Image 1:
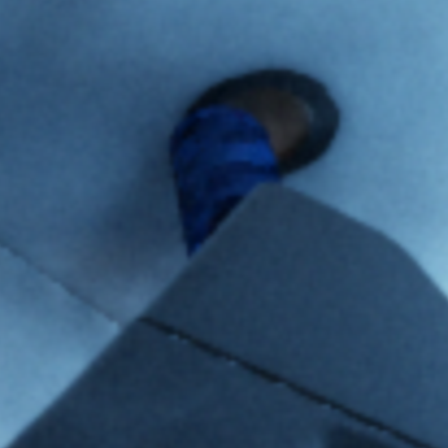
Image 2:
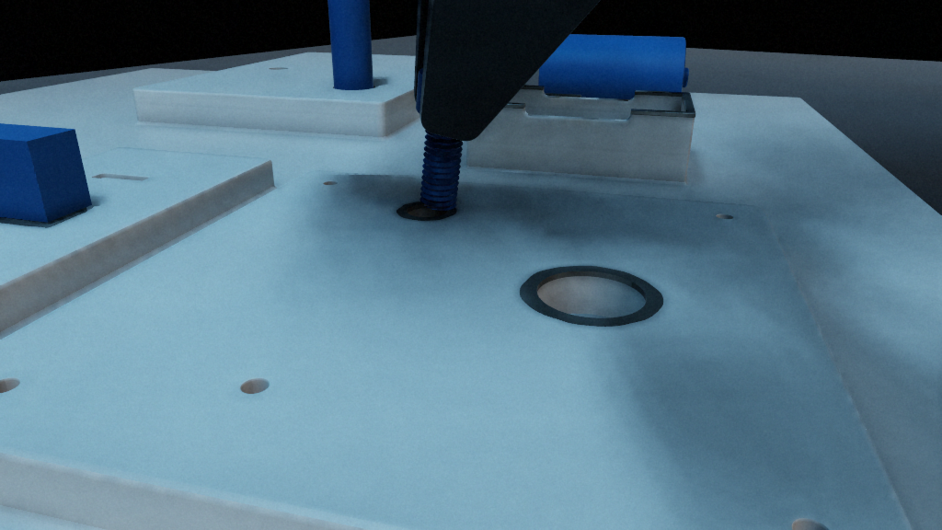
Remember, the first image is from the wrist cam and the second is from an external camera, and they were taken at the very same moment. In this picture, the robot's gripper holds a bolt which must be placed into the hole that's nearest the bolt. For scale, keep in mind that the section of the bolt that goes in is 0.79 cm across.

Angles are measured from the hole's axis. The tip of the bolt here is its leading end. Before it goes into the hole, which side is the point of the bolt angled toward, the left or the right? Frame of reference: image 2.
It's angled toward the left.

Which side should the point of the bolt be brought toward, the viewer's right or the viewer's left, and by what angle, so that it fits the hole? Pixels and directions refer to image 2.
The viewer's right, 5°

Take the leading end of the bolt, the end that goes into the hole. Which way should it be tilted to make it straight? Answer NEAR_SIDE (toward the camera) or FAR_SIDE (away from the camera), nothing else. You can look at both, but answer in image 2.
NEAR_SIDE

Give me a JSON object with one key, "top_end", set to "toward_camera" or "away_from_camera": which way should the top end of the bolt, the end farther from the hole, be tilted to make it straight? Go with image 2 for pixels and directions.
{"top_end": "away_from_camera"}

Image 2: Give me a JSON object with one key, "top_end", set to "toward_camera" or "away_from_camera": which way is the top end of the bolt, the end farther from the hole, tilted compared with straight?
{"top_end": "toward_camera"}

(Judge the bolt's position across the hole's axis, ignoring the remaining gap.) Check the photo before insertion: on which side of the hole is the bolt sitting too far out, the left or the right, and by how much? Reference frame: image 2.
The right, 2.4 mm

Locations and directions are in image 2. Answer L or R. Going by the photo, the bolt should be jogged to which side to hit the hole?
L

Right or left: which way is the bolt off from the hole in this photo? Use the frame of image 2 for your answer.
It's off to the right.

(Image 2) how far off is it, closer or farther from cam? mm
farther, 2.3 mm
